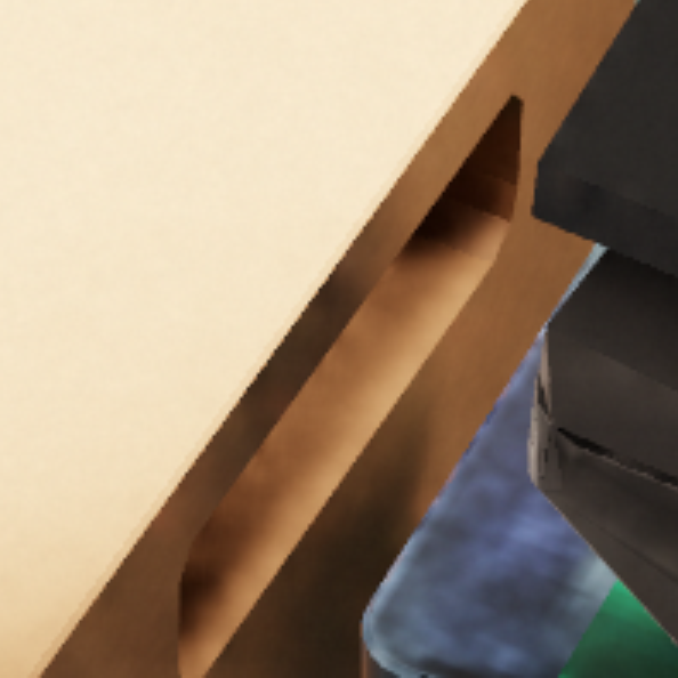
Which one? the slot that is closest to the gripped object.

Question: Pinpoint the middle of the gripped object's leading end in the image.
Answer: (492, 445)
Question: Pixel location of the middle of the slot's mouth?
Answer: (354, 388)
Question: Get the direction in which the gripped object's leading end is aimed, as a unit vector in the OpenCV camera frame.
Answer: [-0.90, -0.33, 0.30]
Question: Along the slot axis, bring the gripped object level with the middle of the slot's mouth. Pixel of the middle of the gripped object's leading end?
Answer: (364, 395)
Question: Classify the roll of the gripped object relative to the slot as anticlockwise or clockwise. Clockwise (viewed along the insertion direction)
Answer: anticlockwise
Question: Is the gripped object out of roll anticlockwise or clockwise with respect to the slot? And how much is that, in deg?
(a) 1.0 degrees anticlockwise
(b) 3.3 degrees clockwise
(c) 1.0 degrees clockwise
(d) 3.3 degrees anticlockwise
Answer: d
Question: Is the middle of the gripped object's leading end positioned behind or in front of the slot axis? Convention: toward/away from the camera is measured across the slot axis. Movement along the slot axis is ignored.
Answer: behind
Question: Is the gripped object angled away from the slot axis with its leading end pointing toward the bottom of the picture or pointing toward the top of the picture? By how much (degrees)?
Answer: down, 0.4 degrees
